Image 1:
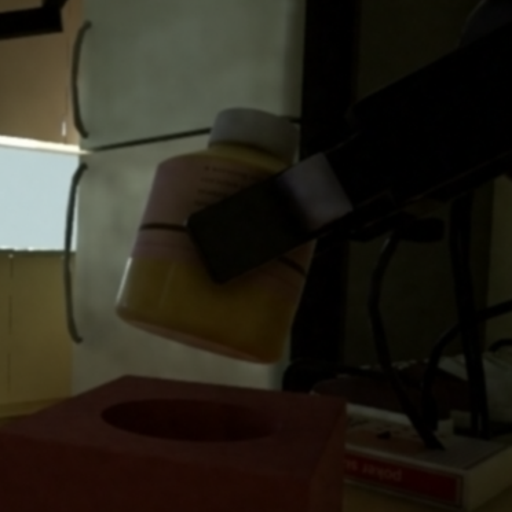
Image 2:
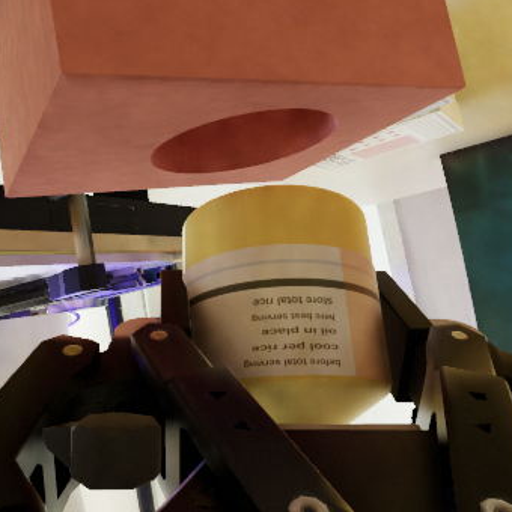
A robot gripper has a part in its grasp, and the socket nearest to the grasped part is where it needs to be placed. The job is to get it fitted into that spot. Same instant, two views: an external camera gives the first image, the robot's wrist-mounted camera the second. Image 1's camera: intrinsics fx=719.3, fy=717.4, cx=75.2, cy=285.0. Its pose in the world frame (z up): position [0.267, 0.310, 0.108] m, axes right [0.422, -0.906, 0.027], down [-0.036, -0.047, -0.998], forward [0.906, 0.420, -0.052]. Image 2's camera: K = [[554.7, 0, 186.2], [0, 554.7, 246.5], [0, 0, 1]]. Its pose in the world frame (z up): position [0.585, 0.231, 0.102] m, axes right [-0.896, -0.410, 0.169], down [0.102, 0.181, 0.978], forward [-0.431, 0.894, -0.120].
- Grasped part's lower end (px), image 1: [193, 342]
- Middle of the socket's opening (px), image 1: [189, 417]
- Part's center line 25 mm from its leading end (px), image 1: [215, 268]
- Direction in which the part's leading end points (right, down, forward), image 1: [-0.30, 0.95, -0.10]
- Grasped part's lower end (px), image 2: [271, 222]
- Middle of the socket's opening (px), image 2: [242, 145]
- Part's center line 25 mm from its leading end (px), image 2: [277, 300]
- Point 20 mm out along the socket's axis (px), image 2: [254, 208]
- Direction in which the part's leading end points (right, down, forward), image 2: [-0.01, -0.92, 0.39]
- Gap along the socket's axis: 25.2 mm
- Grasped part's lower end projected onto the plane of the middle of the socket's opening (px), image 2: [256, 143]
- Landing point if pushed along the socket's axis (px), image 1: [190, 421]
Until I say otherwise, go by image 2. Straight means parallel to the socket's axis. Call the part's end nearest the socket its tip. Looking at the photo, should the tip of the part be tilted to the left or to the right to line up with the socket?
To the left.
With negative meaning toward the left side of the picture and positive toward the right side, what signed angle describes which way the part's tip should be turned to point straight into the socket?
-6°
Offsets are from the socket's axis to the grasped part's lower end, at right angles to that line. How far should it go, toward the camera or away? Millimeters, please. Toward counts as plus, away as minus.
+0.9 mm
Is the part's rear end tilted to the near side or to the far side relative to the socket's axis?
Near side
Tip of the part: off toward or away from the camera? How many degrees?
Away, 17°
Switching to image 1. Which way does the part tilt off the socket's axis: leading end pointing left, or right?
Left
